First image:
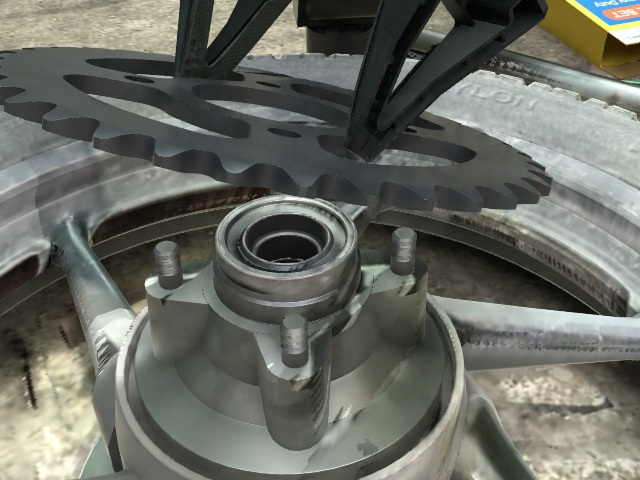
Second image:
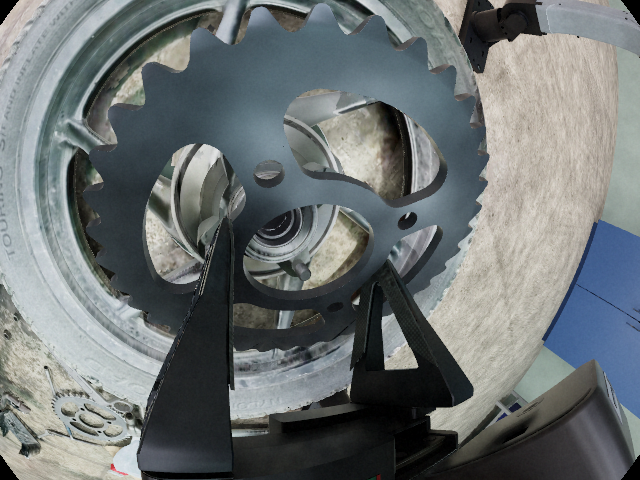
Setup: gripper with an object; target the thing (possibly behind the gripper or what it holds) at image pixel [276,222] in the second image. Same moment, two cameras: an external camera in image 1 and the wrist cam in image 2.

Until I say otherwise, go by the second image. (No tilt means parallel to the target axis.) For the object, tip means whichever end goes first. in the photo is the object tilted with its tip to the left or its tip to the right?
right
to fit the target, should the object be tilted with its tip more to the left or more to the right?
left
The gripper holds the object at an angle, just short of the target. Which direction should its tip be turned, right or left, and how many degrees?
Left, 6 degrees
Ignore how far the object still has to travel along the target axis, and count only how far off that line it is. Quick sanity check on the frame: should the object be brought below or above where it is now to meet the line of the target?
Below
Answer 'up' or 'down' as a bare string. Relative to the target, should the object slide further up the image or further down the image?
down
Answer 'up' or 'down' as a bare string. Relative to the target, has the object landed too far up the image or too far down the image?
up
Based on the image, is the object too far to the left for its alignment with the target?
No
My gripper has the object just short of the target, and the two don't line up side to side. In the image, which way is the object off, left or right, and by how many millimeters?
Right, 3.2 mm
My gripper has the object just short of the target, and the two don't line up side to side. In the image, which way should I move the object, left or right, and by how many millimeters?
Left, 3.2 mm
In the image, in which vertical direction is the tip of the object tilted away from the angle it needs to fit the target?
Up
